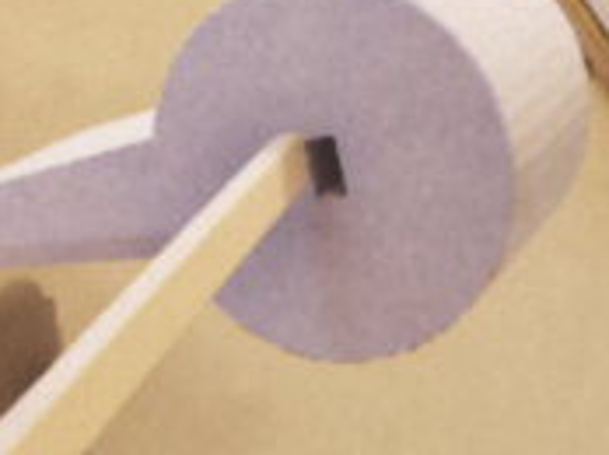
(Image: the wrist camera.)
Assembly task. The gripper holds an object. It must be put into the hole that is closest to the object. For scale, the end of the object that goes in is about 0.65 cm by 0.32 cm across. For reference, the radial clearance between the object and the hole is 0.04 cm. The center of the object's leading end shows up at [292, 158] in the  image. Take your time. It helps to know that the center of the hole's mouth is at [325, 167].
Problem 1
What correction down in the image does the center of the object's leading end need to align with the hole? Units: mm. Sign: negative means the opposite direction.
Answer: +2.2
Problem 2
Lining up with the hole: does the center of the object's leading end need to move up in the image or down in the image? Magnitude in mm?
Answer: Down, 2.2 mm
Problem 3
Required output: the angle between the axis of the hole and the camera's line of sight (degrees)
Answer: 28°
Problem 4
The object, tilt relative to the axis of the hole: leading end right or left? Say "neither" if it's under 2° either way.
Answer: Left
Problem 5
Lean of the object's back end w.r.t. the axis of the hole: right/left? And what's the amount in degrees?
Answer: Right, 9°
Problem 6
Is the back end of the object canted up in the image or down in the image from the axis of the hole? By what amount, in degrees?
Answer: Down, 2°
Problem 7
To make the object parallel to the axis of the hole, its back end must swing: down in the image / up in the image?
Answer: Up
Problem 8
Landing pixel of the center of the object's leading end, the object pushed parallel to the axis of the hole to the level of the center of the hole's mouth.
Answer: [308, 148]
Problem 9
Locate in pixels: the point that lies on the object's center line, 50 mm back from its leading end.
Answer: [141, 337]
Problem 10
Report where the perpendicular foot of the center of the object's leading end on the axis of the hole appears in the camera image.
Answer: [310, 178]
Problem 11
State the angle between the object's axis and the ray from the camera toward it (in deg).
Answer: 23°
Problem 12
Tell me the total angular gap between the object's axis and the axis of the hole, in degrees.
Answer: 9°
